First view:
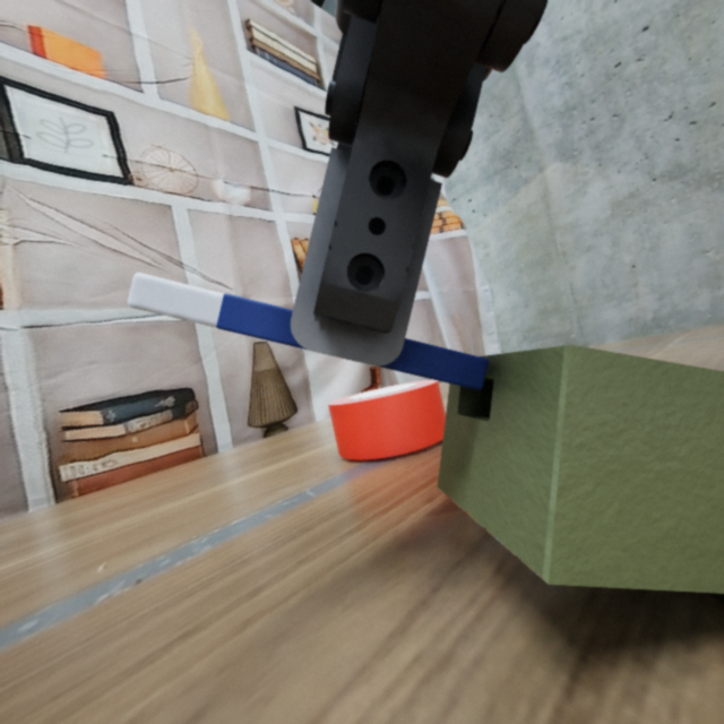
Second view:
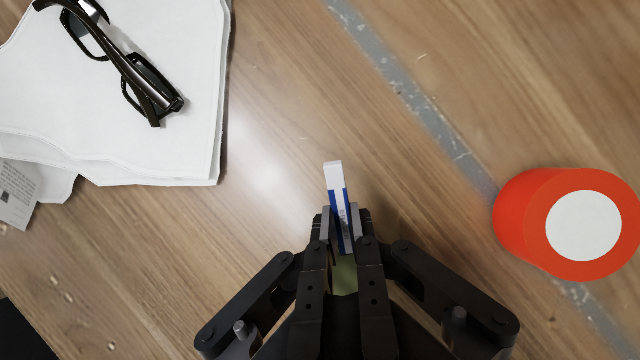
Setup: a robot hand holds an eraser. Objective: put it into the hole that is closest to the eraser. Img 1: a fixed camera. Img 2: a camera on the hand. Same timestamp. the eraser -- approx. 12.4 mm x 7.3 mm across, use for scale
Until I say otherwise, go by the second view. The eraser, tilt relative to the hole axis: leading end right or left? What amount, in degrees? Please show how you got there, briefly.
Leading end at (348, 250)
50 mm back along its center line: (338, 195)
If it were straight, that would be at (337, 193)
The difference has a component of 0.3 px right
At about 1.47 px/mm, that's 0.3 / 1.47 = 0.2 mm
Its rear end leans asin(0.2 / 50) = 0° that way
=> 0°
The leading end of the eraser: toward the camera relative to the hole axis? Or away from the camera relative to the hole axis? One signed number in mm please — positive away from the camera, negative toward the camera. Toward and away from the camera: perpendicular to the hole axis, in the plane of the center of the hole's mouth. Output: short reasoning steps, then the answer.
The second view: leading end at (348, 250), hole at (347, 246)
The first view: leading end at (473, 373), hole at (474, 395)
Let g be the gap along the axis, d the offset away from the second view's camera, and s the offset to the right in the second view
s ≈ -0.1 mm
In the second view it looks -2.7 mm out along the axis: 0.78 g + 0.63 d = -2.7
In the first view it looks -5.3 mm across the axis (down is positive): 1.0 d + 0.03 s = -5.3
Solving: g = 0.8 mm, d = -5.3 mm
=> -5.3
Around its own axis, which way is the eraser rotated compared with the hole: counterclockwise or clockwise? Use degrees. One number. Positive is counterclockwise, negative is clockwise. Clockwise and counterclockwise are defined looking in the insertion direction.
-5
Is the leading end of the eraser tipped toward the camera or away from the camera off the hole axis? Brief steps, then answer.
Leading end at (348, 250)
50 mm back along its center line: (338, 195)
If it were straight, that would be at (337, 193)
The difference has a component of 2.8 px toward the camera
At about 0.68 px/mm, that's 2.8 / 0.68 = 4.1 mm
Its rear end leans asin(4.1 / 50) = 5° that way, so its leading end points away from the camera
=> away
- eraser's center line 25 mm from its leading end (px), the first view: (373, 349)
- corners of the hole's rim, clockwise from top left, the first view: (461, 374), (494, 374), (489, 421), (457, 413)
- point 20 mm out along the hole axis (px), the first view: (393, 384)
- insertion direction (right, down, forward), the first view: [0.98, 0.15, 0.14]
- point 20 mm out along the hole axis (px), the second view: (343, 225)
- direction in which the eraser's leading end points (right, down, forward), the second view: [0.18, 0.86, 0.47]
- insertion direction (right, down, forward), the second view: [0.19, 0.90, 0.40]
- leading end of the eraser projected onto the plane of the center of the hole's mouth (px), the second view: (348, 251)
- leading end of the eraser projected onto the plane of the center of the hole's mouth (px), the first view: (476, 373)
